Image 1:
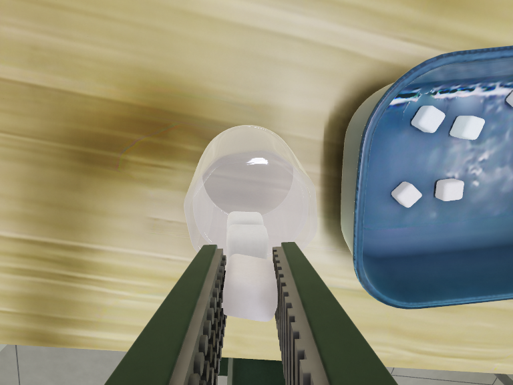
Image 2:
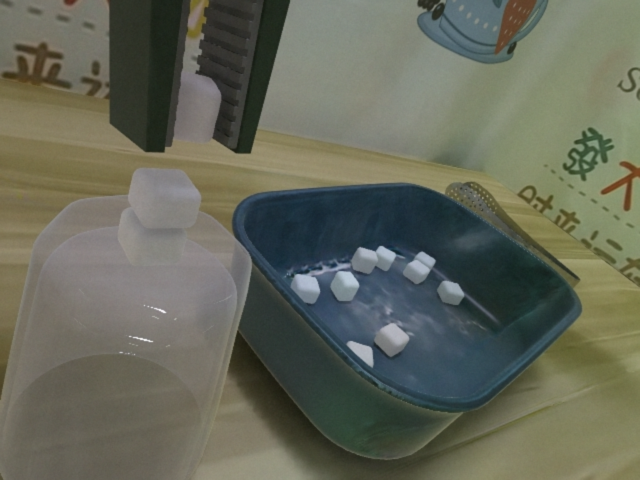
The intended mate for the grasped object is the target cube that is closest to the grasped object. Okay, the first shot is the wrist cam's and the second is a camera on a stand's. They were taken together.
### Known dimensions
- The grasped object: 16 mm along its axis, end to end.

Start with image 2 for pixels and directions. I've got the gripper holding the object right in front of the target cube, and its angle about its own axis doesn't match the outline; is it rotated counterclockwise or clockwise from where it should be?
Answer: It's rotated 10° clockwise from where it should be.

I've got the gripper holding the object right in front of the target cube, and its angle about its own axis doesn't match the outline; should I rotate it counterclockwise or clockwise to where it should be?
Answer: Rotate it 10° counterclockwise.

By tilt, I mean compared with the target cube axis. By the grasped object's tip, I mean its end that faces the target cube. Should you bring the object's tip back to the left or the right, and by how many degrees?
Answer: The left, 2°

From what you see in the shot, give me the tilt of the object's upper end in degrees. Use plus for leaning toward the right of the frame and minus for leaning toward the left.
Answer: -2°

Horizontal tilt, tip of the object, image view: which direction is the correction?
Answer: Left

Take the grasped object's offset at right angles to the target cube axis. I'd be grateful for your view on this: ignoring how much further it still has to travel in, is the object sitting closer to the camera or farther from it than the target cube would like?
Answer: farther

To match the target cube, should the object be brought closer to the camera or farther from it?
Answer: Closer

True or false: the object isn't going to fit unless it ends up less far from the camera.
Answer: True

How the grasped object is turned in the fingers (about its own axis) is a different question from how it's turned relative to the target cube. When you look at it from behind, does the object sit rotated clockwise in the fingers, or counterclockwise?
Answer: clockwise
